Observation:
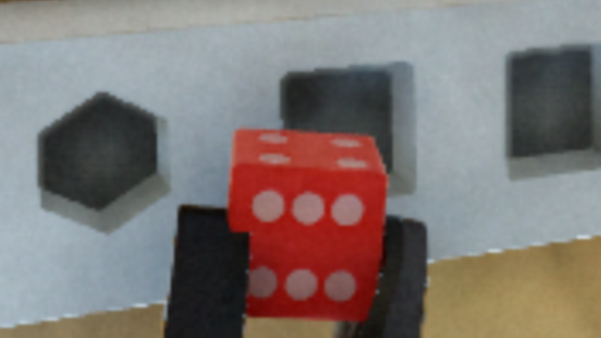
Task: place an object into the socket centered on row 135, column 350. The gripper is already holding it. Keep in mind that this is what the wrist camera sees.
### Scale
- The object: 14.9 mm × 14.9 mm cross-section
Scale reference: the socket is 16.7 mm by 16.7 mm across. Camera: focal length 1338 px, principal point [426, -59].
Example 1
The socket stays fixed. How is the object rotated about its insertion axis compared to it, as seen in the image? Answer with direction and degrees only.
clockwise 7 degrees

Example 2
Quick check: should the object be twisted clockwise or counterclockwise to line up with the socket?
counterclockwise

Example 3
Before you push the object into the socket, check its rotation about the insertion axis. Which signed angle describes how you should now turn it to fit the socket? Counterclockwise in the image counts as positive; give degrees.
+7°

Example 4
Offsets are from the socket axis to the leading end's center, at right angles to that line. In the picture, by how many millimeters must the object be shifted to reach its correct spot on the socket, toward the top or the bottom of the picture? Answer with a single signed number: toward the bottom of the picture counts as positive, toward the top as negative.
-2 mm

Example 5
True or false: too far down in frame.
True

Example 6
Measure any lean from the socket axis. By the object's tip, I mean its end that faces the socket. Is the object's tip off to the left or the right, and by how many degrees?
The right, 13°

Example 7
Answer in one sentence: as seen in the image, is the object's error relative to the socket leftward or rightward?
Its error is leftward.

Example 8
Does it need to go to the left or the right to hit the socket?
right

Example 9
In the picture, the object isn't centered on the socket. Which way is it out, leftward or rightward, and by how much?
Leftward, 11 mm
